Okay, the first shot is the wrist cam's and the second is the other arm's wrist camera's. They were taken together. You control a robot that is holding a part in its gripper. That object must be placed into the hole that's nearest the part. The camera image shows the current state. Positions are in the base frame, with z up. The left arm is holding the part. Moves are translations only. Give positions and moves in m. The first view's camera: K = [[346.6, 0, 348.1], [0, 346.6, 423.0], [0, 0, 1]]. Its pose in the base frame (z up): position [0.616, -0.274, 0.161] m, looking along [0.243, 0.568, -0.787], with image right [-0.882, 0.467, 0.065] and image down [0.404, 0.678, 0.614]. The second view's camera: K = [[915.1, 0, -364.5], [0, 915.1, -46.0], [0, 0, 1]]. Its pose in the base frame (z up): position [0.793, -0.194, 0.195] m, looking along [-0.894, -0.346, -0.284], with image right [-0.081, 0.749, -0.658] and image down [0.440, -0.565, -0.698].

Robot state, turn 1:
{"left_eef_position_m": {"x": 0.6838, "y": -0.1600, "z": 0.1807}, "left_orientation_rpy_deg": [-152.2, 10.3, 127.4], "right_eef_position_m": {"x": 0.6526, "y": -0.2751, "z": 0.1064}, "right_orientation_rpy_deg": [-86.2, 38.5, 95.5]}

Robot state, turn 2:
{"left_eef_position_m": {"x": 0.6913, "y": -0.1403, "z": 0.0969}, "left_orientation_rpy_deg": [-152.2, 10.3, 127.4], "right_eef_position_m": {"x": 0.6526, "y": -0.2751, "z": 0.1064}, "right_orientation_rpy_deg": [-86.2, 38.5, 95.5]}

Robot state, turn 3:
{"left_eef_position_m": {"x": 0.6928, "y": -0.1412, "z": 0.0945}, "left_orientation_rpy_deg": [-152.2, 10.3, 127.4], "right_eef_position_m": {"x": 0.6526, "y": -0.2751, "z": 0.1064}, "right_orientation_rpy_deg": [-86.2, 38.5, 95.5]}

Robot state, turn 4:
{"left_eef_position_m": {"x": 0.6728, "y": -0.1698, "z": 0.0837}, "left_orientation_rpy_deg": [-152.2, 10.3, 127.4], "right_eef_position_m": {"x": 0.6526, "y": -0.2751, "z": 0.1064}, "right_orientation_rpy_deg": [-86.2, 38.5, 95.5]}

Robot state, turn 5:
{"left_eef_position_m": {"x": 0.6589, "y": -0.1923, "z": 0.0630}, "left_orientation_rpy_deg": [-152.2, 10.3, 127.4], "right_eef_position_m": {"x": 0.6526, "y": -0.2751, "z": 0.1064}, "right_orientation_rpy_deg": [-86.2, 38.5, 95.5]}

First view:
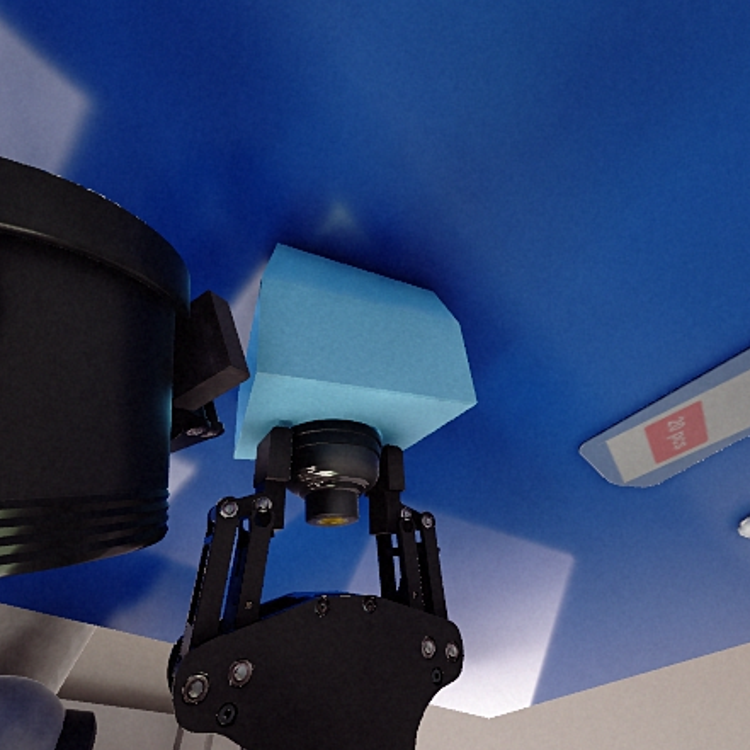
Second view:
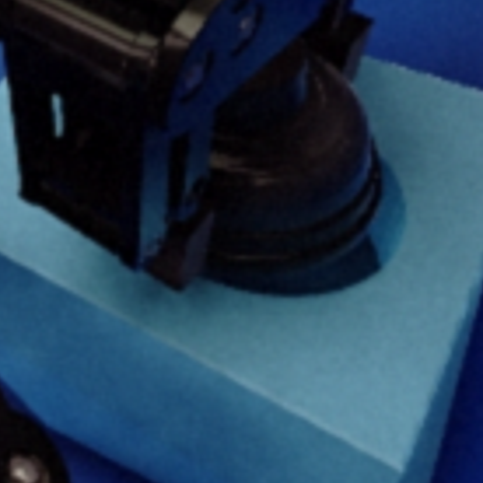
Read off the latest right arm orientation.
[-86.2, 38.5, 95.5]
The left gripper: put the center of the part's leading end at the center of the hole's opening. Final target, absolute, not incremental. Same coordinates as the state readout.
{"x": 0.6598, "y": -0.1909, "z": 0.0602}
